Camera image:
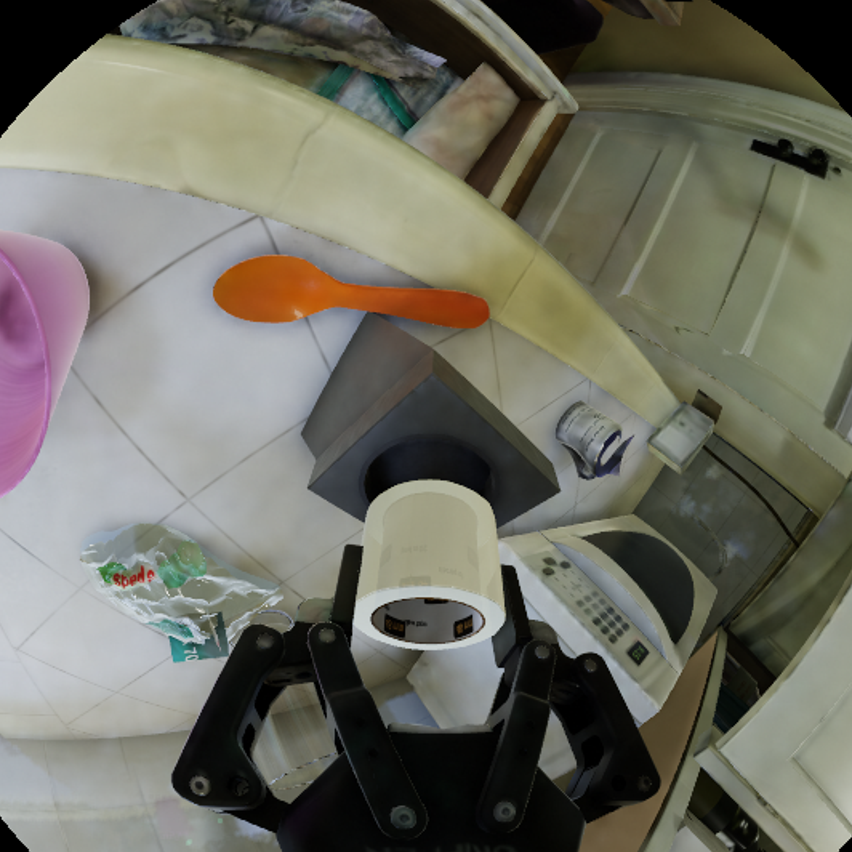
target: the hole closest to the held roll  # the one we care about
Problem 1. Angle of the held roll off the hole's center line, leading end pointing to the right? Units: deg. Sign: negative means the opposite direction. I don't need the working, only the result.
0

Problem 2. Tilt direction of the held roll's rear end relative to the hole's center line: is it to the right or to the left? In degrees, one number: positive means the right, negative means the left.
0

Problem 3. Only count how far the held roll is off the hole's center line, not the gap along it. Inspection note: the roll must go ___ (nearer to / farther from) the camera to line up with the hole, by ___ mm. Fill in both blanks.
Nearer to, 9 mm
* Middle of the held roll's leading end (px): (430,525)
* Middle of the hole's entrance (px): (429,490)
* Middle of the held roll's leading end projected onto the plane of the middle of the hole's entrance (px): (430,503)
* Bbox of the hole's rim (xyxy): [364, 439, 494, 530]
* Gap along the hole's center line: 13 mm
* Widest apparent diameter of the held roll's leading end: 129 px
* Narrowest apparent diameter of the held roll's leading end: 82 px
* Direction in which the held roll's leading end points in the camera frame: [0.01, -0.69, 0.72]
